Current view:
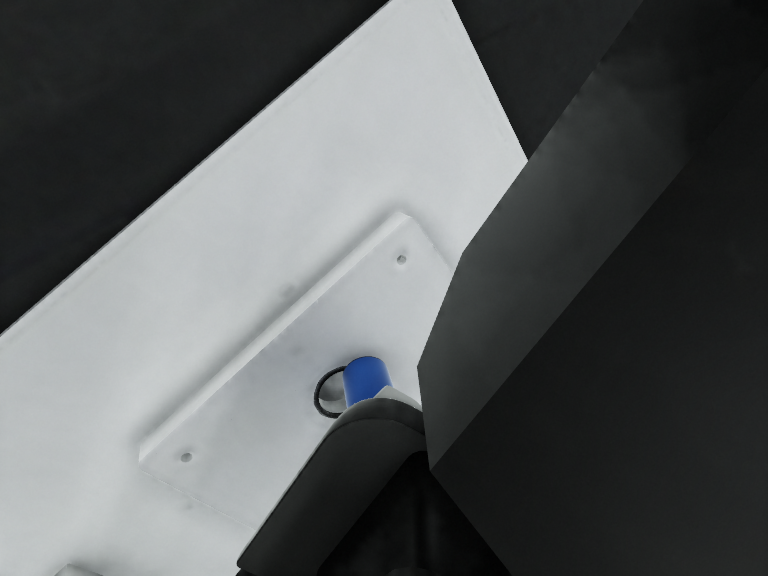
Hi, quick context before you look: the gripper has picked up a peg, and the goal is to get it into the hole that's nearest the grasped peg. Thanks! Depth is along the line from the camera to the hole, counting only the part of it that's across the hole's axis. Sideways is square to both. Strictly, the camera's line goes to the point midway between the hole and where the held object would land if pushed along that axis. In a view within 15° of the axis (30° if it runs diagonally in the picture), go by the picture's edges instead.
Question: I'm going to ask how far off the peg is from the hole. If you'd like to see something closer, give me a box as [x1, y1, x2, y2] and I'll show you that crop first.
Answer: [300, 320, 450, 470]
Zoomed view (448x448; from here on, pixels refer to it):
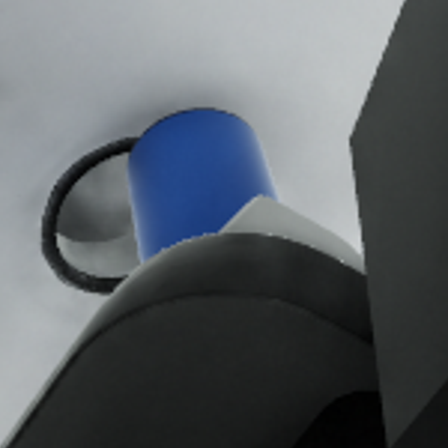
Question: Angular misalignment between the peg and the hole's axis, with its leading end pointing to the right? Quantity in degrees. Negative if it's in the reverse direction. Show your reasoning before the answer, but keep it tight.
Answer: Leading end at [194, 163]
10 mm back along its center line: [209, 221]
If it were straight, that would be at [228, 211]
The difference has a component of 22.1 px to the left
At about 9.57 px/mm, that's 22.1 / 9.57 = 2.3 mm
Its back end leans asin(2.3 / 10) = 13° that way, so its leading end points to the right
=> 13
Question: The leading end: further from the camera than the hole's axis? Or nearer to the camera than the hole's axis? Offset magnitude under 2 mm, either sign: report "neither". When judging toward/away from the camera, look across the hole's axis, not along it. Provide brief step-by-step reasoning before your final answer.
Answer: Leading end at [194, 163], hole at [128, 217]
Gap along the axis ≈ 2.4 mm
Pushed straight in, it lands at [187, 152]
Its miss has a component of 20.5 px nearer to the camera
Scale that way ≈ 7.0 px/mm
Offset = 20.5 / 7.0 = 2.9 mm
=> Nearer
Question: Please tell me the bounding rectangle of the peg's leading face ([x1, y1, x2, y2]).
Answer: [126, 105, 262, 218]
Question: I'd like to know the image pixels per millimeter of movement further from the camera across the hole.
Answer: 7.0
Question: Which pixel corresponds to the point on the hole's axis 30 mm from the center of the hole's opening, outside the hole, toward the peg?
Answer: [229, 389]
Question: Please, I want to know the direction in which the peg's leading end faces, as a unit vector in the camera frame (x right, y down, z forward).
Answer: [-0.19, -0.44, 0.88]
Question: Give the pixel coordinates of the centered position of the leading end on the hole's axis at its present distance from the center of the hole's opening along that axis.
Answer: [135, 228]
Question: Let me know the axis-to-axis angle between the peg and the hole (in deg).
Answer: 13
